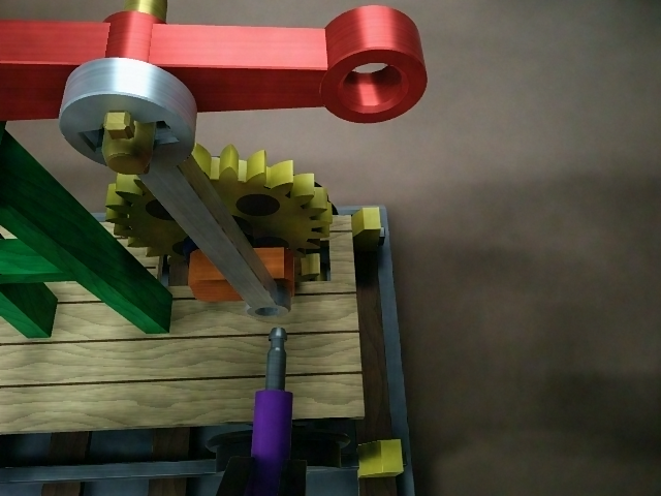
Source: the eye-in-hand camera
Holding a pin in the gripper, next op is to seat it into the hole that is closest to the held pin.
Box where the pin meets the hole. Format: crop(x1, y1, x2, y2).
crop(200, 280, 350, 430)
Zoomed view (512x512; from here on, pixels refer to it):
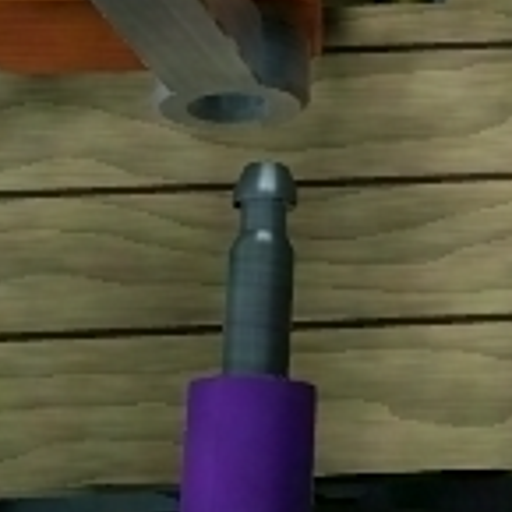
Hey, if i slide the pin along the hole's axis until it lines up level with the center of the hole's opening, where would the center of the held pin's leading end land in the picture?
(266, 101)
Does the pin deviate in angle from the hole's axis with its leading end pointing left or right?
Right
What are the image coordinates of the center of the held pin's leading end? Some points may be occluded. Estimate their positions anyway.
(267, 166)
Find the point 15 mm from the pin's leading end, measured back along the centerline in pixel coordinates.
(257, 330)
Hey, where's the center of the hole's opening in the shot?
(230, 107)
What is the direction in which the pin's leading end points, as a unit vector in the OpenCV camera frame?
[0.02, -0.92, 0.40]
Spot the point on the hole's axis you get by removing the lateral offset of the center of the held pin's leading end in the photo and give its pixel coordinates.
(230, 172)
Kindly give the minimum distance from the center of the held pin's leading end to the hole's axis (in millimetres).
3.8 mm
